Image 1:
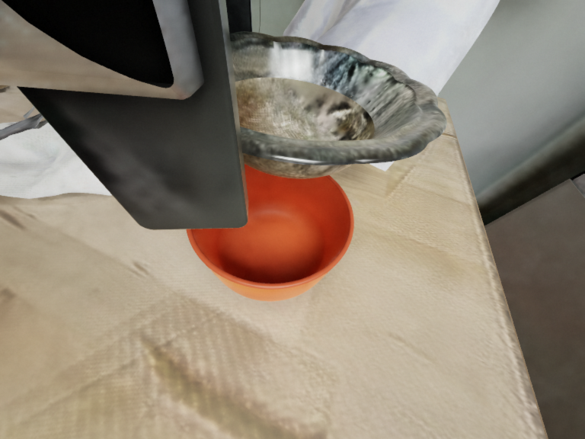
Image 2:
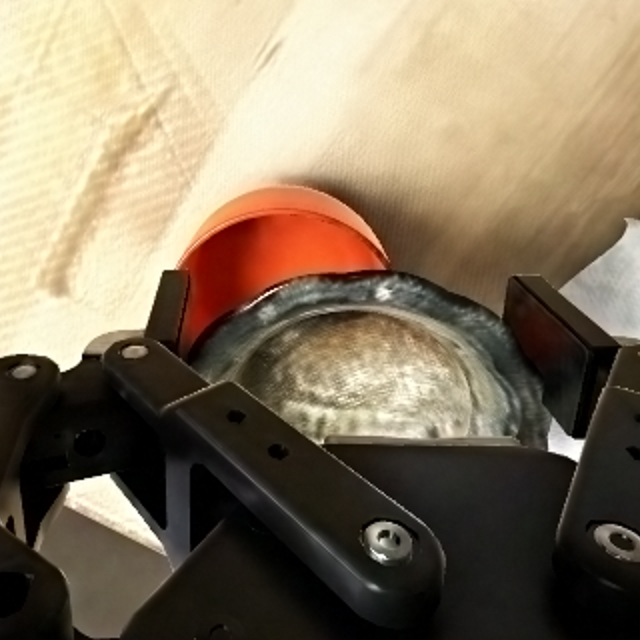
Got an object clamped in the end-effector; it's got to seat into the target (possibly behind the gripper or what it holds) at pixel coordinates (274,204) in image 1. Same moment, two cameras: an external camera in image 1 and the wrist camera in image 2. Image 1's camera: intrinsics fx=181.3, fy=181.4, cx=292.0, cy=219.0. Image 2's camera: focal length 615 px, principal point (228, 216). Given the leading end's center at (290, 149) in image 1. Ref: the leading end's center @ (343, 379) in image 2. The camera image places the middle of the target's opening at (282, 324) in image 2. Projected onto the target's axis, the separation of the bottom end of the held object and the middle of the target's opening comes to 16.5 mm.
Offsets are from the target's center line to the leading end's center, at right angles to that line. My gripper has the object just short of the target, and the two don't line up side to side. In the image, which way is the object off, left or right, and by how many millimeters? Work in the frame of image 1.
Right, 4.9 mm

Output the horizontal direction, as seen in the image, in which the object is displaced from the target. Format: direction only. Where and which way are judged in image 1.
right

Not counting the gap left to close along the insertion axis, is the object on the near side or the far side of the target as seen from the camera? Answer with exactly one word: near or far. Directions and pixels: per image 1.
far

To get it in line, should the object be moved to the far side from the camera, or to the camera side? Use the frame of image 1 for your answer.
To the camera side, 18.5 mm.
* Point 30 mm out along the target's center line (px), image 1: (277, 144)
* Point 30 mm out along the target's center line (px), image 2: (281, 380)
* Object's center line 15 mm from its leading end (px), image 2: (348, 412)
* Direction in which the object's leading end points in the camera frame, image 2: [0.09, -0.32, 0.94]
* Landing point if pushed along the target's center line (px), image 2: (339, 349)
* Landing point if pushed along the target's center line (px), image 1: (287, 177)

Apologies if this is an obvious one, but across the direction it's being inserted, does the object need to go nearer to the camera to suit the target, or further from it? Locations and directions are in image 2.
nearer

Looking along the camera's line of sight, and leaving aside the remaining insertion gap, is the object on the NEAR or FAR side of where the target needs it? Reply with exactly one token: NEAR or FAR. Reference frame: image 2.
FAR
